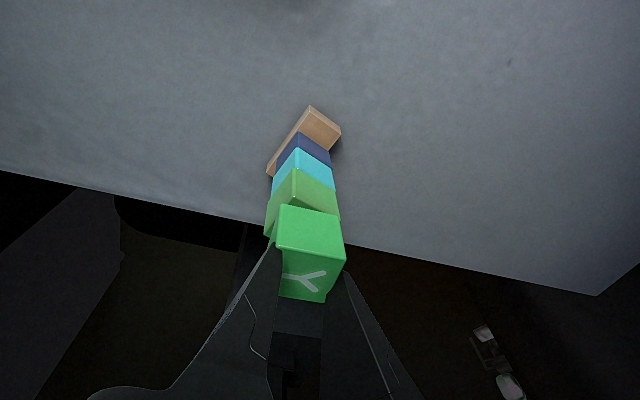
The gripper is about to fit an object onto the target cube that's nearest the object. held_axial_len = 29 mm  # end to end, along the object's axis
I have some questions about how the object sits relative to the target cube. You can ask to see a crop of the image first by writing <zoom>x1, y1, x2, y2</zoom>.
<zoom>220, 170, 370, 320</zoom>
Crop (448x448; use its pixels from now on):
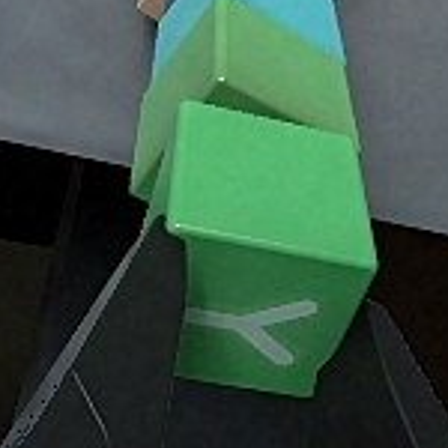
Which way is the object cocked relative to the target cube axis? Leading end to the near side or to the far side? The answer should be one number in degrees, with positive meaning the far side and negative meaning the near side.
0
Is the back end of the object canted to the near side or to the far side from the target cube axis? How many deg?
0°
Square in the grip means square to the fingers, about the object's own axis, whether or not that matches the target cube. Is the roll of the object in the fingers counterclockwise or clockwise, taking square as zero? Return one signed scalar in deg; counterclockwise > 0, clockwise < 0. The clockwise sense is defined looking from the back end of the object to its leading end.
15
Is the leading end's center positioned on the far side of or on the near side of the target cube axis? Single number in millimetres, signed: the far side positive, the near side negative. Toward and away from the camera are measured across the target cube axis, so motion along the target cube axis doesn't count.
0.4
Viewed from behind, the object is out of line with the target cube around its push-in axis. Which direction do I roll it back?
Clockwise
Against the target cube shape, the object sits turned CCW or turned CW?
CCW
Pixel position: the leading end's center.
(245, 185)
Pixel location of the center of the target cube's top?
(245, 175)
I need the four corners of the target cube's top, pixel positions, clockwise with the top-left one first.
(217, 73), (367, 154), (268, 262), (124, 196)
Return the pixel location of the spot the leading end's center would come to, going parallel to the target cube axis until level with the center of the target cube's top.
(245, 177)
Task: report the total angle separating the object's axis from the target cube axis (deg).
1°
